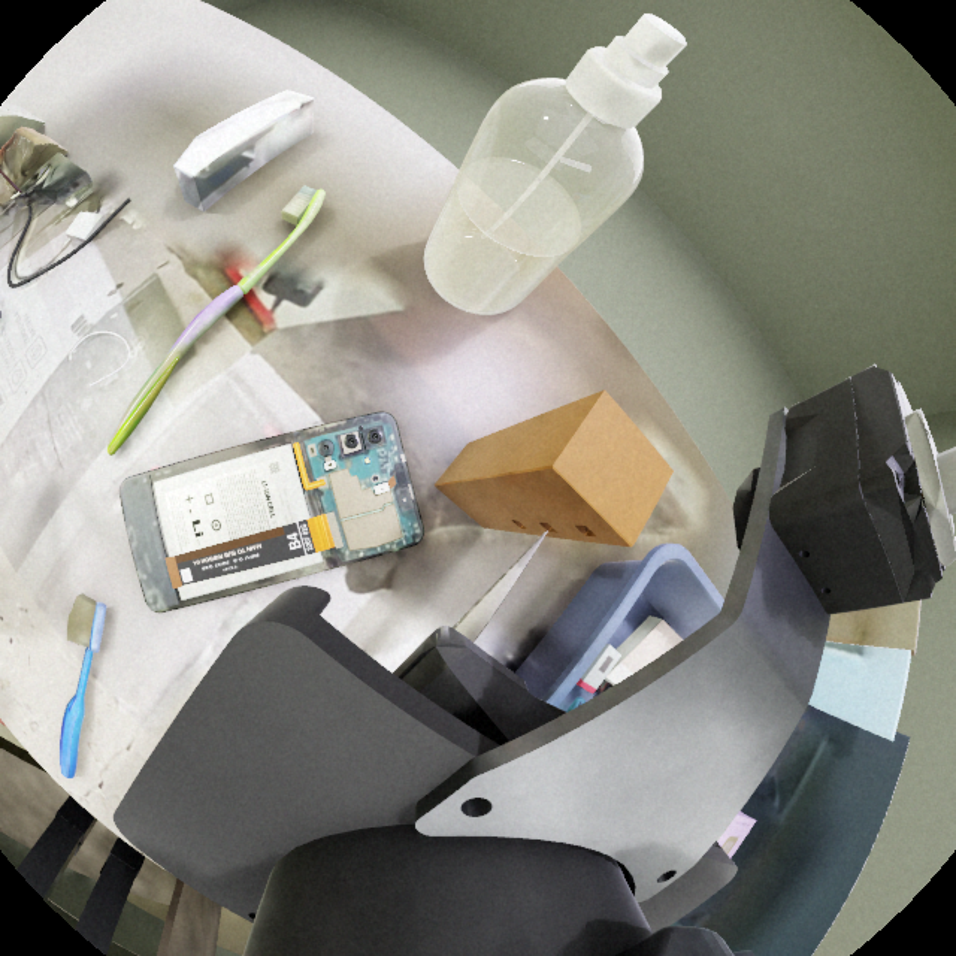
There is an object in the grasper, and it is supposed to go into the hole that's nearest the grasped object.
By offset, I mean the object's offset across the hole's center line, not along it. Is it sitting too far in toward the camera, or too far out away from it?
Too far in toward the camera
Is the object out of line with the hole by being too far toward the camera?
Yes
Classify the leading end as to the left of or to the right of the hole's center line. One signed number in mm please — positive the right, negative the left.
0.3
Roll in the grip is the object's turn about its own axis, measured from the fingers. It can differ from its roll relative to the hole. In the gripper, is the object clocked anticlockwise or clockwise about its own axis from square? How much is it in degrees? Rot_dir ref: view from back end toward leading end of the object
Hard to tell from this view: probably between 12 deg clockwise and 33 deg anticlockwise. A closer look or another angle would help.
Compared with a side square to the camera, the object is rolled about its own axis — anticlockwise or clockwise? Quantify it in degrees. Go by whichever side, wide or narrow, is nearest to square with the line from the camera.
Can't tell exactly from this view: somewhere between 42 deg clockwise and 3 deg anticlockwise. A closer look or another angle would help.
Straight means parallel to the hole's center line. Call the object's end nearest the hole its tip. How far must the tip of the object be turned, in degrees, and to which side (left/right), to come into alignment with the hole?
3 degrees, left
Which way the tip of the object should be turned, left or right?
It should be turned to the left.
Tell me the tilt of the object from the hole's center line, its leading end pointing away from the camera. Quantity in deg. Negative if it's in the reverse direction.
0
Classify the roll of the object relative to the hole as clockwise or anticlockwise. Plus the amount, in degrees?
Hard to tell from this view: somewhere between 11 deg clockwise and 35 deg anticlockwise. A closer look or another angle would help.
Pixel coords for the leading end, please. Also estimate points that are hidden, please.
(546, 531)
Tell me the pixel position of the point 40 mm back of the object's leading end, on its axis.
(478, 616)
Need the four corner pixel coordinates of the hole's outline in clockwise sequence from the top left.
(538, 522), (547, 523), (558, 532), (548, 531)
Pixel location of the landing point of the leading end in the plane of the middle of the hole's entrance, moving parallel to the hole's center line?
(550, 525)
